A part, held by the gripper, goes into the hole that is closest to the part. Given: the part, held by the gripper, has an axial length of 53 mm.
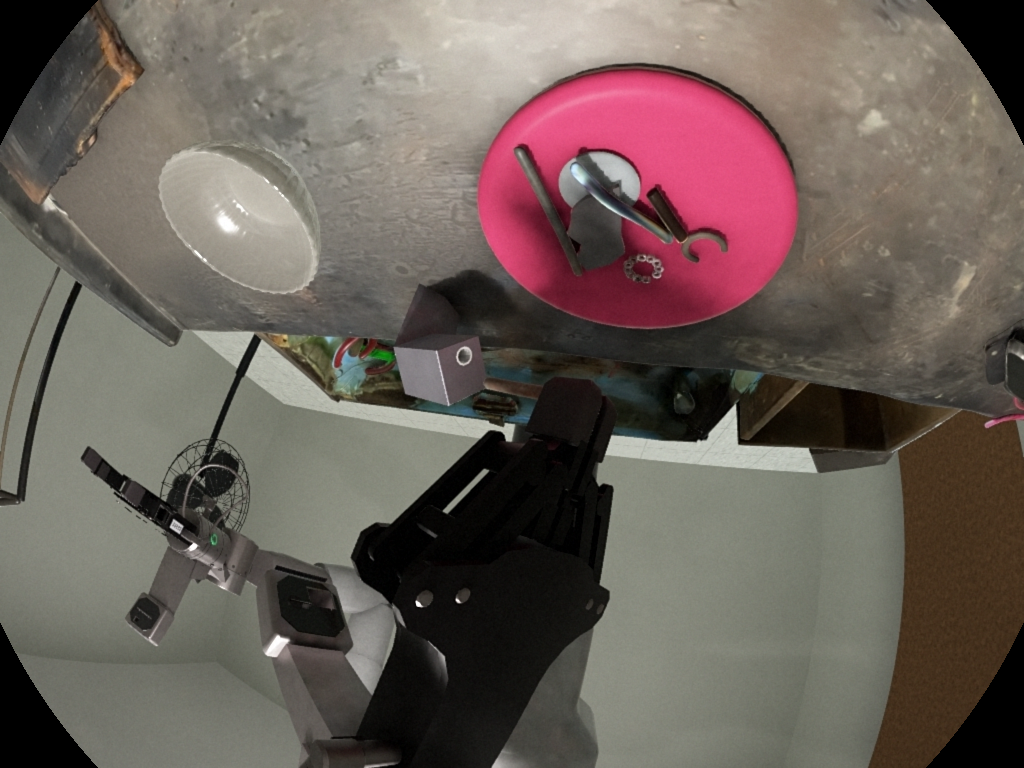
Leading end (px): (485, 382)
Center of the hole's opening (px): (464, 356)
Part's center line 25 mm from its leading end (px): (532, 390)
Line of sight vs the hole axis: 38°
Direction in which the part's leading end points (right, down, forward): [-0.70, -0.12, 0.70]
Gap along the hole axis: 16.8 mm
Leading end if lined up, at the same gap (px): (490, 358)
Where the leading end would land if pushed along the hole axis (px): (459, 377)
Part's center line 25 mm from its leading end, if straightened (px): (532, 390)

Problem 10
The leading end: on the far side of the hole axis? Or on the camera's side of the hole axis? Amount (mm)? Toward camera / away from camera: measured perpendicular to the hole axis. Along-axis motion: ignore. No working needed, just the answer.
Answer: Camera's side, 0.7 mm
